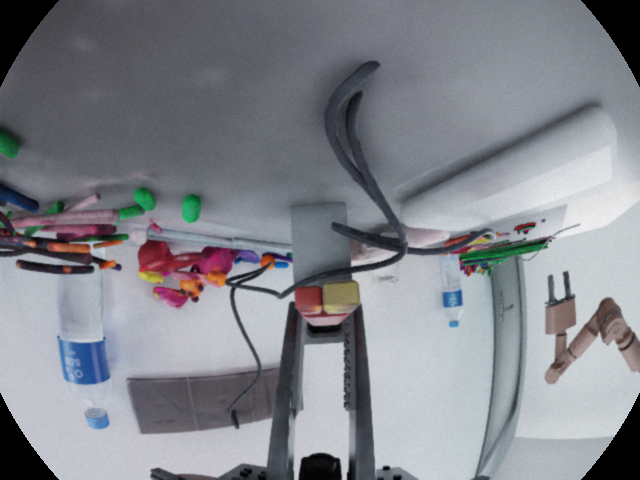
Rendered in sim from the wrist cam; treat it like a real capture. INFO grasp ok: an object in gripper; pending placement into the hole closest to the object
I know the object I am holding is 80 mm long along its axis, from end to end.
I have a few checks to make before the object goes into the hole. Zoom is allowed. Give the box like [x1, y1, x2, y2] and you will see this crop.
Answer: [280, 270, 380, 370]
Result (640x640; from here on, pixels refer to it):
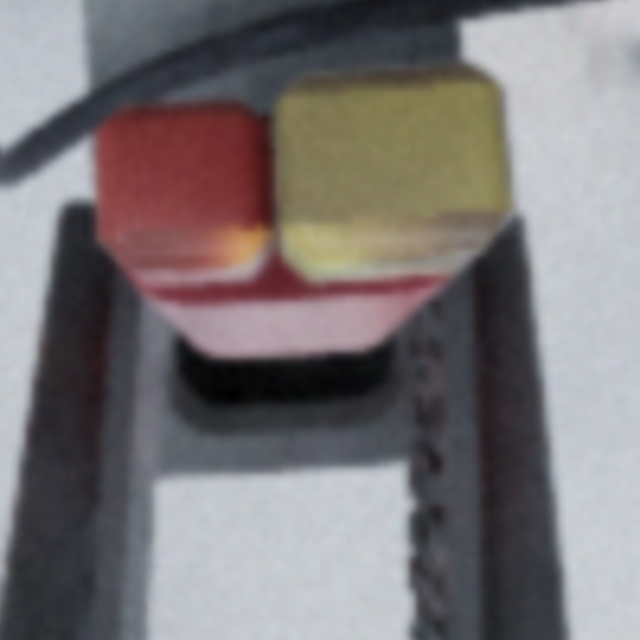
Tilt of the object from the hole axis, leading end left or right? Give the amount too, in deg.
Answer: 1° left
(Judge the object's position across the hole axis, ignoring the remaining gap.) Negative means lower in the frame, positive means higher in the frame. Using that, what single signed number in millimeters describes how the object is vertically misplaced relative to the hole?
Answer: +6.8 mm
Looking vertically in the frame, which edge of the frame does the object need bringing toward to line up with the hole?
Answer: The bottom edge
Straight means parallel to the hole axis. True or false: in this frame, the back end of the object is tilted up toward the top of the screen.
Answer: True
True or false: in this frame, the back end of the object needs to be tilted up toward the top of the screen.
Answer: False
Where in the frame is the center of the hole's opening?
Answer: (283, 365)
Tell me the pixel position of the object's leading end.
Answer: (289, 300)
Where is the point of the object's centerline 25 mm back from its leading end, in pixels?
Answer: (291, 275)
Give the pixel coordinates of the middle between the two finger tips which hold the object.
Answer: (289, 278)
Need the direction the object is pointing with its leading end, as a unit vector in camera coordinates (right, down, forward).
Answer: [0.02, 0.39, 0.92]
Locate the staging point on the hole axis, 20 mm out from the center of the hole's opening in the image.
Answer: (280, 400)
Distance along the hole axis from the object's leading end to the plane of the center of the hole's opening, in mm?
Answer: Can't tell exactly from nearly end-on: probably 0 to 14 mm. A side view would help.
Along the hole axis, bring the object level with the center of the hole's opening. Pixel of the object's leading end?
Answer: (289, 297)
